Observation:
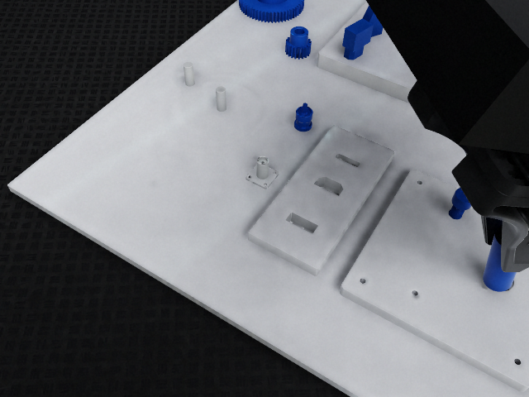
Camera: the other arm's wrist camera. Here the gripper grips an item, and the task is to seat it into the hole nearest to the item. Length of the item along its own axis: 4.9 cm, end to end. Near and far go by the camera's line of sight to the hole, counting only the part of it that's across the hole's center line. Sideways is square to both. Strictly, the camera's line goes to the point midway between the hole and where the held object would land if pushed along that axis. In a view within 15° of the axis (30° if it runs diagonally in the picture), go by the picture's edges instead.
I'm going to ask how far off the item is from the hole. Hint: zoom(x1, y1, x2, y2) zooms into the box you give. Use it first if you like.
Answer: zoom(429, 230, 529, 330)
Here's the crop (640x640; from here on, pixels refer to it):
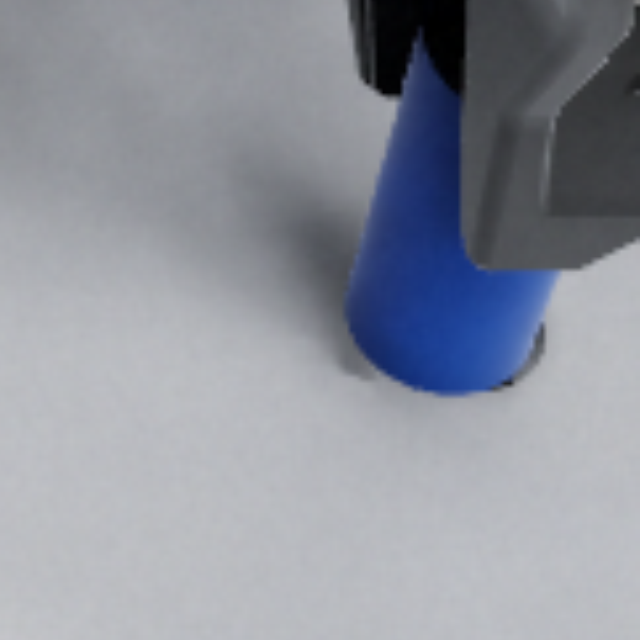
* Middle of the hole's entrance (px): [448, 308]
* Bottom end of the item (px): [438, 317]
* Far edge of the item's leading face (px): [481, 253]
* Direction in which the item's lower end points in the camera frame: [0.20, 0.58, 0.79]
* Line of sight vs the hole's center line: 38.8°
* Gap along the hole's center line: 0.5 cm
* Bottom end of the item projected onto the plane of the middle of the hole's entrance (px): [419, 343]
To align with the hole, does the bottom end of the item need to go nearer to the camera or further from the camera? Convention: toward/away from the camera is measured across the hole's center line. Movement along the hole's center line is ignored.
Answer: Further
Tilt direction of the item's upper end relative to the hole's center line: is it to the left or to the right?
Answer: Left
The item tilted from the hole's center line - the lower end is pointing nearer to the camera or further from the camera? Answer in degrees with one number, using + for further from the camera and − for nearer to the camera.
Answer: 11.0
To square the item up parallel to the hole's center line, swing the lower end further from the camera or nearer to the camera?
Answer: Nearer
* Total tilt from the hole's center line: 13.3°
